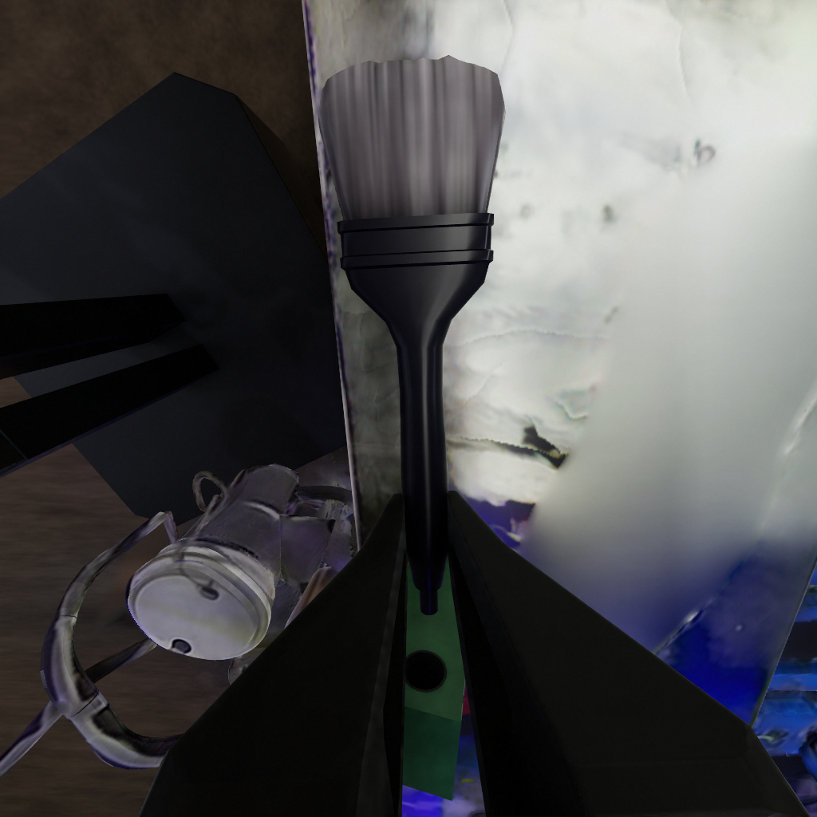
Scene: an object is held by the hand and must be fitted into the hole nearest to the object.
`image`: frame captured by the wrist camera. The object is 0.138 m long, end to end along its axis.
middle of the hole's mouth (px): [424, 670]
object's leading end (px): [429, 608]
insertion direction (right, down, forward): [-0.03, 0.94, 0.33]
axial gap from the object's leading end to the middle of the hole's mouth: 27.0 mm
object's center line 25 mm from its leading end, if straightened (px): [433, 540]
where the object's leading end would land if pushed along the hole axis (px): [424, 670]

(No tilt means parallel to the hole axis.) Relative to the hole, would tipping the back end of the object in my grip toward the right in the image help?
Yes

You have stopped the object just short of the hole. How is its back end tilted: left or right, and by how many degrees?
Left, 5°

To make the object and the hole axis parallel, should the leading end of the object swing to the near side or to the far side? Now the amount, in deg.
2° to the far side

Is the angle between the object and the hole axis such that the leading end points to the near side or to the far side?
near side
